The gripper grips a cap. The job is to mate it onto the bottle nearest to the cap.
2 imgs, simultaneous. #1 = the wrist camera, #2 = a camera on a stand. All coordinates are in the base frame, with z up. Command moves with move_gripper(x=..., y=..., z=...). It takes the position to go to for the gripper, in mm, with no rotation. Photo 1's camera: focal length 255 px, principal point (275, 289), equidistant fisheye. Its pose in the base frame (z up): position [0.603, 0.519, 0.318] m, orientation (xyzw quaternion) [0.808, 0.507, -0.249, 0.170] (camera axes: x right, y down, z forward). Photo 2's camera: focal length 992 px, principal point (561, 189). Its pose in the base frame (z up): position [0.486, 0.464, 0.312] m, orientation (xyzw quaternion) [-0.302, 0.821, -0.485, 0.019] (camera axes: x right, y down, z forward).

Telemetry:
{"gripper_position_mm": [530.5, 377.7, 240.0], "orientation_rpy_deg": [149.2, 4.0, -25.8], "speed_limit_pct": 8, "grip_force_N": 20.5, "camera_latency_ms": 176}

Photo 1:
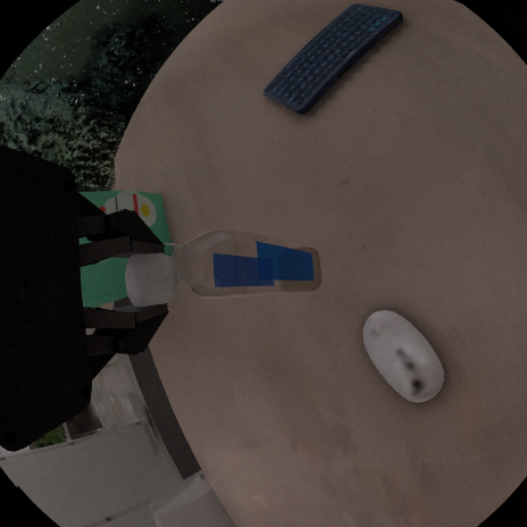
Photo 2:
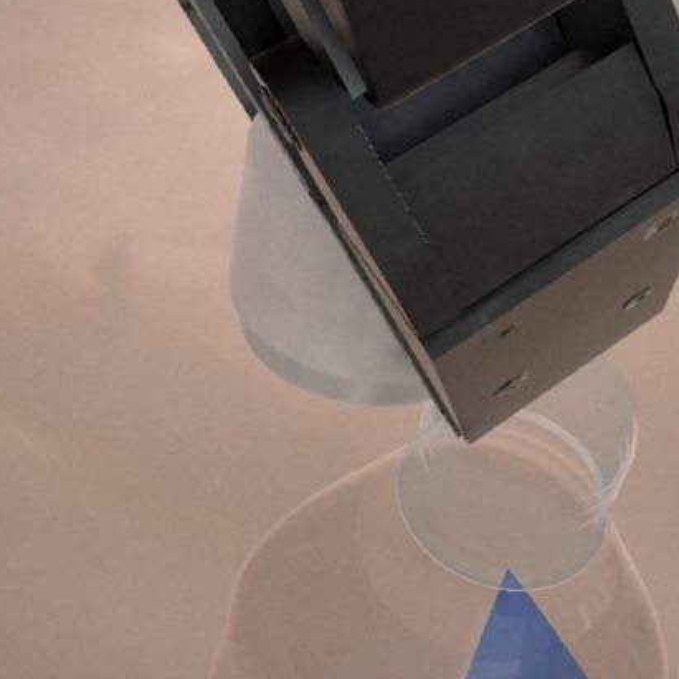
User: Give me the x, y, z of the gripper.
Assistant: [530.5, 377.7, 240.0]
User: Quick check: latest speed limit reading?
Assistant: 8%
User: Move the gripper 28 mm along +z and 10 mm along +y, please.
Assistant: move_gripper(x=530.5, y=387.7, z=268.0)
